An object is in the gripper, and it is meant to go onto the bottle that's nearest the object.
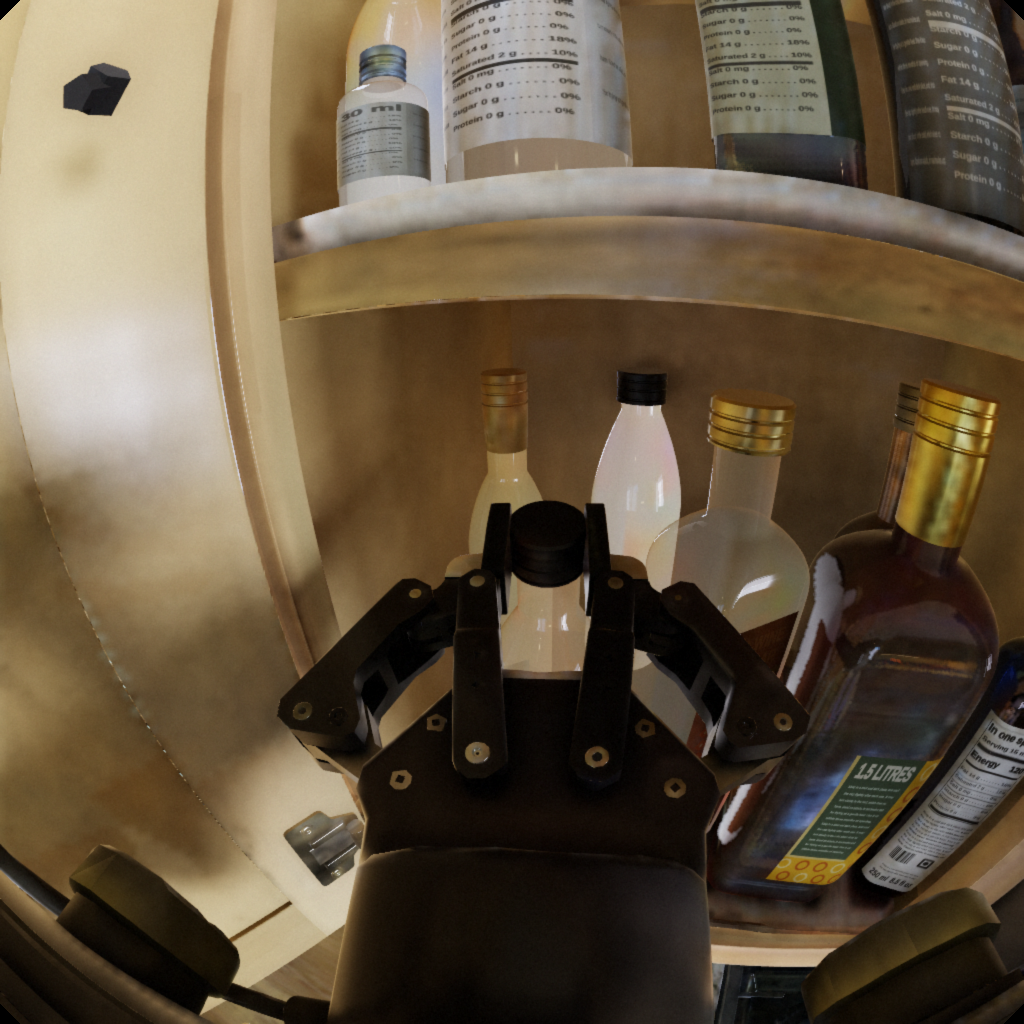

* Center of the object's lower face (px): [547, 561]

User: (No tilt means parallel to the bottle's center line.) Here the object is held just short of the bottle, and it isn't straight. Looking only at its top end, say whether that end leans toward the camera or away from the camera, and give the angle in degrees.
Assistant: Toward the camera, 11.4°

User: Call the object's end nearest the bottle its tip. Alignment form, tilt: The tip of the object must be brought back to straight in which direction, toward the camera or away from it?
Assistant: The tip must be brought back 11.4° toward the camera.
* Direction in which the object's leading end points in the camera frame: [0.05, 0.81, 0.59]
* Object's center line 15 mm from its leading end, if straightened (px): [547, 526]
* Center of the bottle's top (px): [548, 571]
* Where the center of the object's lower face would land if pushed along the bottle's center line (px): [547, 572]
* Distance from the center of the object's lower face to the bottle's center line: 0.5 mm
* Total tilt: 11.4 degrees
